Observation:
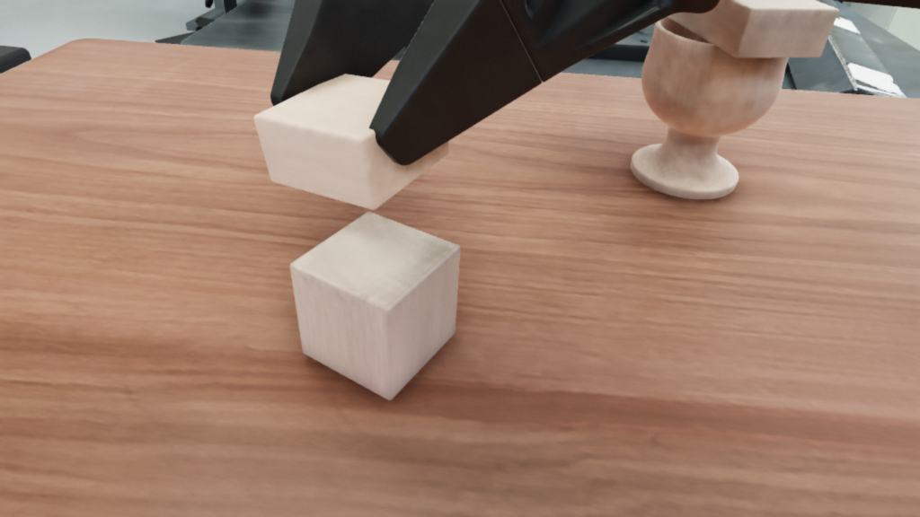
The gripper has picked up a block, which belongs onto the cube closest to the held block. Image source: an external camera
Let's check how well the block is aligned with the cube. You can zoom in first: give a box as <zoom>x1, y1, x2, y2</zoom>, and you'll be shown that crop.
<zoom>170, 80, 480, 390</zoom>
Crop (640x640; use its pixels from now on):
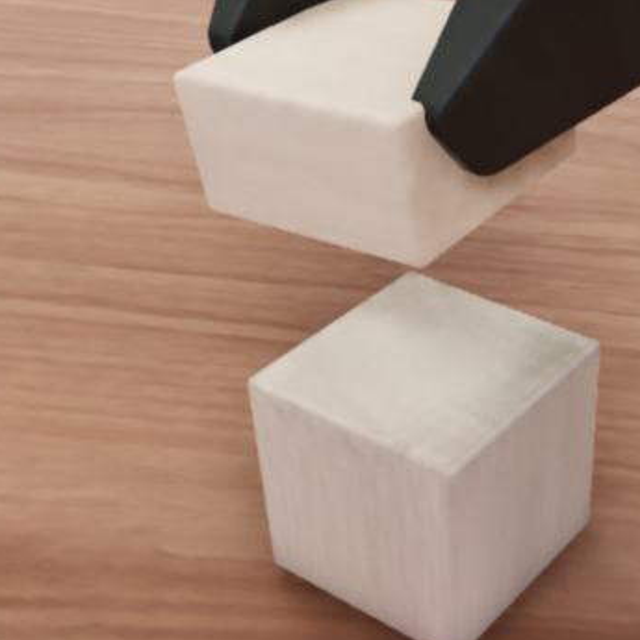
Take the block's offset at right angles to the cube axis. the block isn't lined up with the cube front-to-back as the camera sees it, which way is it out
back, away from the camera
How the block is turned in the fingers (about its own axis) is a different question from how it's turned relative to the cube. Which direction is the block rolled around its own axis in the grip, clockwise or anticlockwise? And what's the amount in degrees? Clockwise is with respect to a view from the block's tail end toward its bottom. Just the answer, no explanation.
anticlockwise, 10 degrees
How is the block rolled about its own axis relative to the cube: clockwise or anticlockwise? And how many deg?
anticlockwise, 1 degree
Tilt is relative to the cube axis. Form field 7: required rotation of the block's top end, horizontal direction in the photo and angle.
Right, 6°
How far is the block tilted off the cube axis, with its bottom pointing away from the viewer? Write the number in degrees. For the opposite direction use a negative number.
-1
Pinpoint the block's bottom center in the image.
[397, 181]
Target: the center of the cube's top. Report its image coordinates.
[428, 358]
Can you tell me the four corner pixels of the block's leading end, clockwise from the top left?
[206, 211], [377, 109], [580, 152], [422, 272]
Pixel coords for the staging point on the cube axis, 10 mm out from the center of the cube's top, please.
[425, 283]
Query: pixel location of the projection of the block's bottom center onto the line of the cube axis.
[421, 208]
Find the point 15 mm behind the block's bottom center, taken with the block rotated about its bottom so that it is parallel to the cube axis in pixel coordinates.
[389, 48]
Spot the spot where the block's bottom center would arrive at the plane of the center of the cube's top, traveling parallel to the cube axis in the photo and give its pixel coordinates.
[406, 328]
